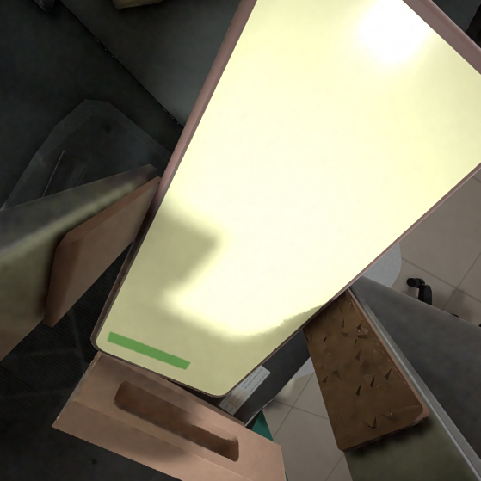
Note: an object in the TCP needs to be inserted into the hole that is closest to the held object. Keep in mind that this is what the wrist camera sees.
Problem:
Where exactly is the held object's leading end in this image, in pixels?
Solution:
(159, 369)

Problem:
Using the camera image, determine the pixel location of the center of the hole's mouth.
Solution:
(182, 422)

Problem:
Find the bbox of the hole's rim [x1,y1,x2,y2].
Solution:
[111, 379, 239, 463]

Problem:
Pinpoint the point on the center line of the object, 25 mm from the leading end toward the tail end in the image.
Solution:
(179, 342)

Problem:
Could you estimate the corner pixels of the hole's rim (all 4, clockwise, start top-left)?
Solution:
(122, 379), (238, 437), (239, 463), (111, 404)

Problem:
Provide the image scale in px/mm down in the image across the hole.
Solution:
2.0

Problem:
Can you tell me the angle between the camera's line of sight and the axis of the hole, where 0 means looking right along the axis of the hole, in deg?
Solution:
38°

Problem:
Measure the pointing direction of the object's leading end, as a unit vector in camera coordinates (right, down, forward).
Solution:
[-0.50, 0.74, 0.45]

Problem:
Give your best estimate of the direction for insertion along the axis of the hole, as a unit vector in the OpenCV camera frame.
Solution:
[-0.61, 0.69, 0.38]

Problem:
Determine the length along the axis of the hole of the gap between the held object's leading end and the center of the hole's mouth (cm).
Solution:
1.75 cm

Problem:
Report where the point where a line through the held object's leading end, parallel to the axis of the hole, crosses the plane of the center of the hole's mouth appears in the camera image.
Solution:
(143, 384)

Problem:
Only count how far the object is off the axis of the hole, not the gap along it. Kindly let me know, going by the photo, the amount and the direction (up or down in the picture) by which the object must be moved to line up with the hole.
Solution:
Down, 28.7 mm

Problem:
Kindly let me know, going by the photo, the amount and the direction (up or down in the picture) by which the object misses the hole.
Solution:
Up, 28.7 mm

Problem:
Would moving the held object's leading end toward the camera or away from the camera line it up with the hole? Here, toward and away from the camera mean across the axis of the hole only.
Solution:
Away

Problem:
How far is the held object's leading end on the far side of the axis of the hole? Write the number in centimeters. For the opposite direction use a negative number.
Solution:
-0.91

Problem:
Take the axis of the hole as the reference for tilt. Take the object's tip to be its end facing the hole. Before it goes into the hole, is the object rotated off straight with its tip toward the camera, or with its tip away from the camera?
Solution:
It's rotated with its tip away from the camera.

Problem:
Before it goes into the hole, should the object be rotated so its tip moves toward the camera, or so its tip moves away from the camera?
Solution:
It should be rotated so its tip moves toward the camera.

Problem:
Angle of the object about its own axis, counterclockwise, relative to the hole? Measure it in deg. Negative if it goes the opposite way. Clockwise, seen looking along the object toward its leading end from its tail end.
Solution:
+1

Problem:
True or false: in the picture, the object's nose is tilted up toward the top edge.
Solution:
False

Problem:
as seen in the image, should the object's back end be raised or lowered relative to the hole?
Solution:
it should be lowered.

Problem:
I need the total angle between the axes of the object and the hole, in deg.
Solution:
8°
